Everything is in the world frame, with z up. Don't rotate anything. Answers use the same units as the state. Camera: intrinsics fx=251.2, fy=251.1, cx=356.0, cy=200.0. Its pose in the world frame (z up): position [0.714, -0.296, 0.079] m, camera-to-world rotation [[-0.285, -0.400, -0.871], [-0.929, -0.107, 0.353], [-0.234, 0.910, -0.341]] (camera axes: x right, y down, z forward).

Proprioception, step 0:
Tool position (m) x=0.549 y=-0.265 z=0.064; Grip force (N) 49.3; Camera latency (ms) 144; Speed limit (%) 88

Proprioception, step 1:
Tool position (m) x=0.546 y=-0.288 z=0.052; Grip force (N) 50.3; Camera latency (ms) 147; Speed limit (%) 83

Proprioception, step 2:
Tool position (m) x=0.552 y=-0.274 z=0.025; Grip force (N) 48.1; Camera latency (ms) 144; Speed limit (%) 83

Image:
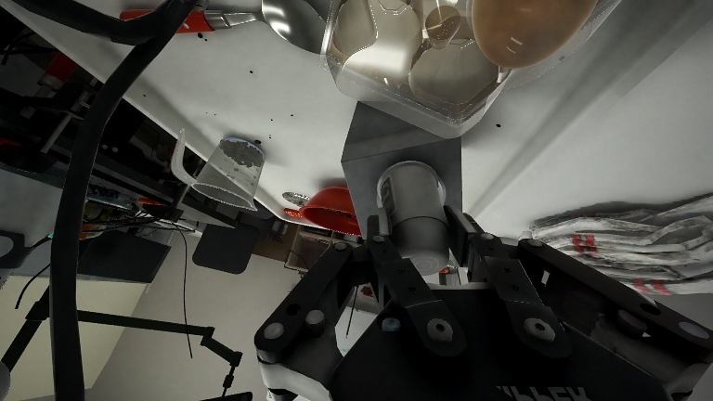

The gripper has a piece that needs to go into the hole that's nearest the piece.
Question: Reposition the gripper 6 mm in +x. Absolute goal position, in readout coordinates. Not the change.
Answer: x=0.558 y=-0.274 z=0.025
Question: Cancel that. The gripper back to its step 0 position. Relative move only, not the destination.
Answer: x=-0.003 y=0.009 z=0.039
